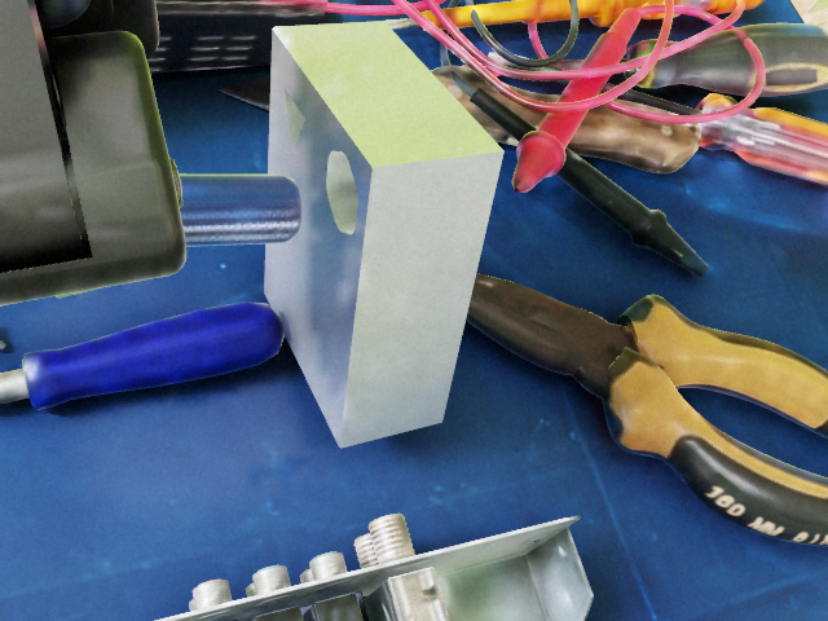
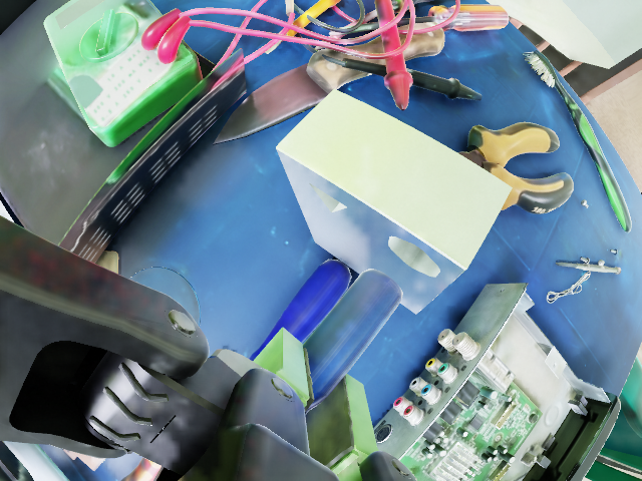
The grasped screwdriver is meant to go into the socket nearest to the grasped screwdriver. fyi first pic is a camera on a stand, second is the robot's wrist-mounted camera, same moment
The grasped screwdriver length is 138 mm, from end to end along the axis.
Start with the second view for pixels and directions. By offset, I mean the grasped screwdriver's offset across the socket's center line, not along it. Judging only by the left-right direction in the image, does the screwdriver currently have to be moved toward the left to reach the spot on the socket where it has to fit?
No

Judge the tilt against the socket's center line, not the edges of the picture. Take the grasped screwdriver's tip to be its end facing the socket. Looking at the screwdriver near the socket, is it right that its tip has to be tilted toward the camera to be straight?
Yes

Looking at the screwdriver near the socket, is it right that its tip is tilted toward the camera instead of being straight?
No

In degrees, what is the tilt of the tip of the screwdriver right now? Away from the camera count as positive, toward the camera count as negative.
+8°

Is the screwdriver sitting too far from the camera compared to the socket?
Yes
